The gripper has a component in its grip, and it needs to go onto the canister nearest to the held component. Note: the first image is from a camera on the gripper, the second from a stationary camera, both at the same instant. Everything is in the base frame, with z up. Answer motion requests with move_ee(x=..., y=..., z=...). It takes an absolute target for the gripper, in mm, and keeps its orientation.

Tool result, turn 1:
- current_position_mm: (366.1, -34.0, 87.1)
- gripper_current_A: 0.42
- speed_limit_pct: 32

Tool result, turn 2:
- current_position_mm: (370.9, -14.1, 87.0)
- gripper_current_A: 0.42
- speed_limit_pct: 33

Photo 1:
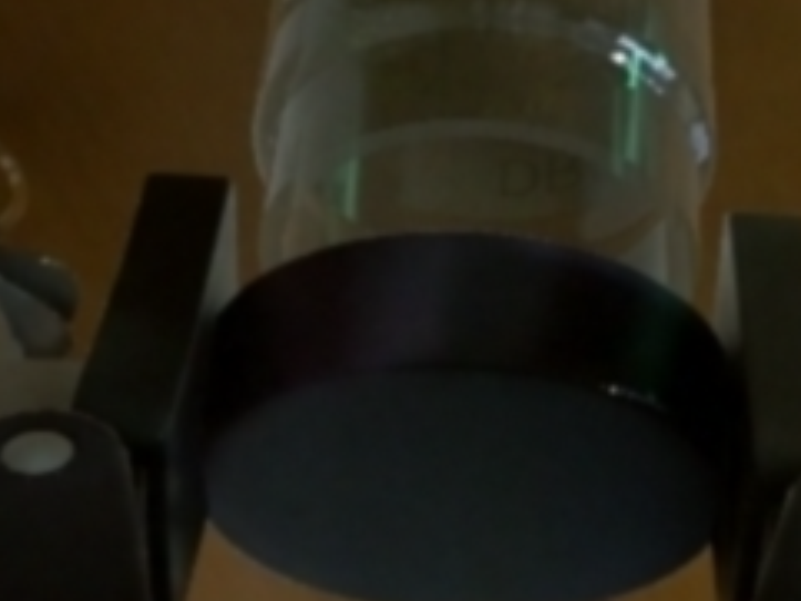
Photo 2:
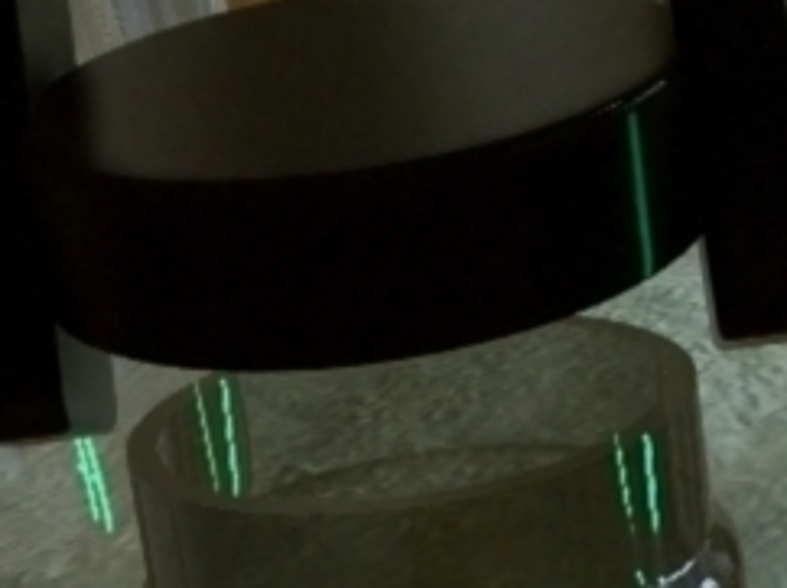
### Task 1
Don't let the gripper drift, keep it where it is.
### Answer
move_ee(x=370.9, y=-14.1, z=87.0)

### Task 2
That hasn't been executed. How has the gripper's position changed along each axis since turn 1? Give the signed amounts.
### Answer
(4.8, 19.9, -0.1)

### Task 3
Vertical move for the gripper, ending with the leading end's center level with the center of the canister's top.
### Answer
move_ee(x=370.9, y=-14.1, z=75.3)
